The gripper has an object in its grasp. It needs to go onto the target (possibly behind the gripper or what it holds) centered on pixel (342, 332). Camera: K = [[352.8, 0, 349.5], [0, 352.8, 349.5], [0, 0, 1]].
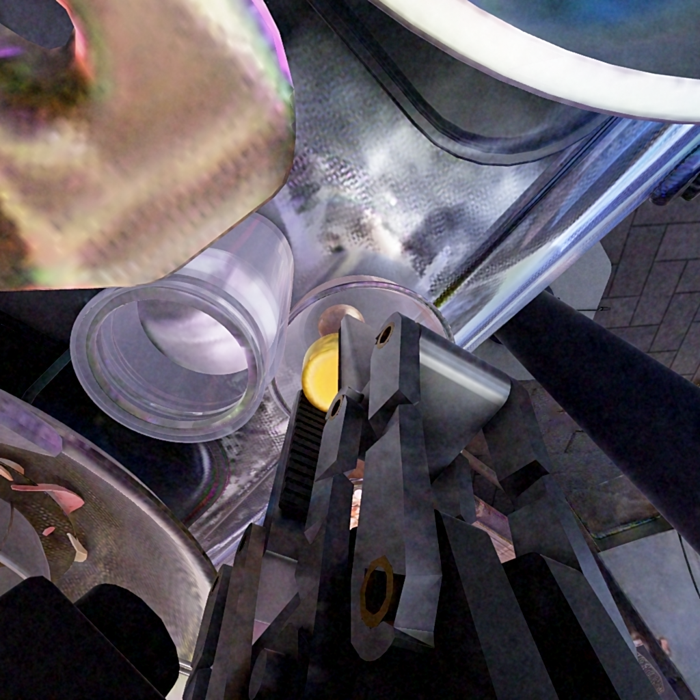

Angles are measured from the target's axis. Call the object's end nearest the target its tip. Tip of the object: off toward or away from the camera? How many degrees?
Away, 3.3°
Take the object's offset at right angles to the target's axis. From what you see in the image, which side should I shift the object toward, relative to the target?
The right
